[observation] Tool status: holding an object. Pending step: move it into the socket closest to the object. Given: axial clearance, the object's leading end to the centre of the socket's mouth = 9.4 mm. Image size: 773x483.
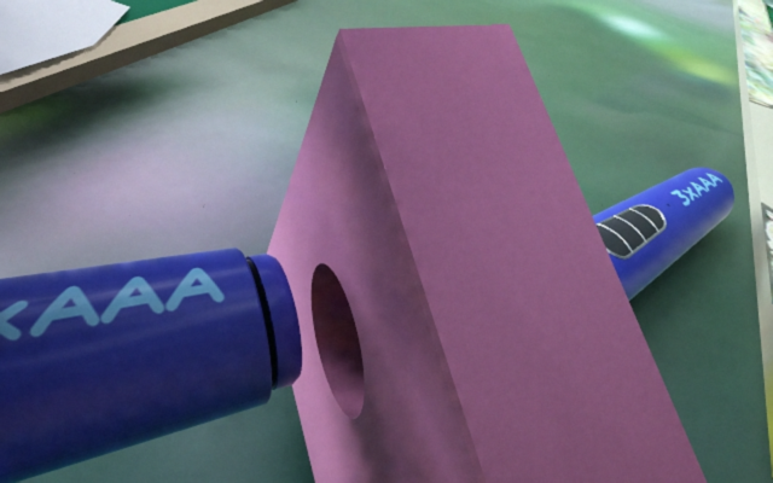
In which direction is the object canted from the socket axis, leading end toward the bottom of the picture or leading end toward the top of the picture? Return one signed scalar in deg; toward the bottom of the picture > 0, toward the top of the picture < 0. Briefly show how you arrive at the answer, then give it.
Leading end at (287, 316)
30 mm back along its center line: (133, 350)
If it were straight, that would be at (133, 349)
The difference has a component of 0.9 px toward the bottom of the picture
At about 5.3 px/mm, that's 0.9 / 5.3 = 0.2 mm
Its tail end leans asin(0.2 / 30) = 0° that way
So: 0
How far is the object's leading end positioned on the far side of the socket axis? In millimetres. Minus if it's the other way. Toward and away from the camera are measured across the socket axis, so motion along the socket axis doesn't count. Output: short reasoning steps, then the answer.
Leading end at (287, 316), socket at (334, 340)
Gap along the axis ≈ 9.4 mm
Pushed straight in, it lands at (330, 307)
Its miss has a component of 2.7 px nearer to the camera
Scale that way ≈ 1.24 px/mm
Offset = 2.7 / 1.24 = 2.2 mm
So: -2.2
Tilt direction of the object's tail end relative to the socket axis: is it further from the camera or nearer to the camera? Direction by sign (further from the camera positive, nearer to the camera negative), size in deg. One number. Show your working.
If it were straight, the object would be seen about 79° from end-on
It's seen about 78° from end-on
Its tail end leans 79 - 78 = 1° nearer to the camera, so its leading end points further from the camera
So: -1
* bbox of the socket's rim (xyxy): [311, 263, 364, 418]
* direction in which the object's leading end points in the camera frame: [0.91, -0.16, 0.39]
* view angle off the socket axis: 75°
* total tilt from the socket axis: 1°
